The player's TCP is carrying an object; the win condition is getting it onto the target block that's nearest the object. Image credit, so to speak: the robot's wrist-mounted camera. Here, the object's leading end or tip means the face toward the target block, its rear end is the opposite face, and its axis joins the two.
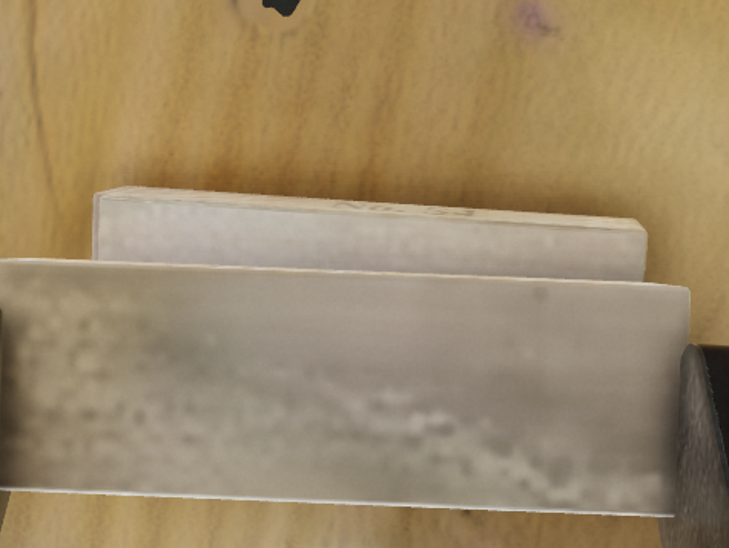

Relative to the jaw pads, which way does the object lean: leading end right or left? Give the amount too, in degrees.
0°

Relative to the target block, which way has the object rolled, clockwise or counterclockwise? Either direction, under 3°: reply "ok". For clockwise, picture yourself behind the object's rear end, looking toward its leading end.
ok

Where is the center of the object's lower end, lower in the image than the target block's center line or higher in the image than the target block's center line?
lower

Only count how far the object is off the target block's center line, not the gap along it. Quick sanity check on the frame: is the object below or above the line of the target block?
Below

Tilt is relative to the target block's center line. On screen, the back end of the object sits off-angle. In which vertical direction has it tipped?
Up
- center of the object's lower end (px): (335, 372)
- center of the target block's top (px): (356, 301)
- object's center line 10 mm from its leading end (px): (336, 383)
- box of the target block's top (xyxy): [91, 192, 651, 420]
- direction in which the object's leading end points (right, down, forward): [0.00, 0.05, 1.00]
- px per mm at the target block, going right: 7.2
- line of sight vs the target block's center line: 14°

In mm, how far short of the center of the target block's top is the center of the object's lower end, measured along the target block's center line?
Hard to tell from nearly end-on: about 16 to 31 mm. A look from the side would help.
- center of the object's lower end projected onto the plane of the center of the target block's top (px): (358, 339)
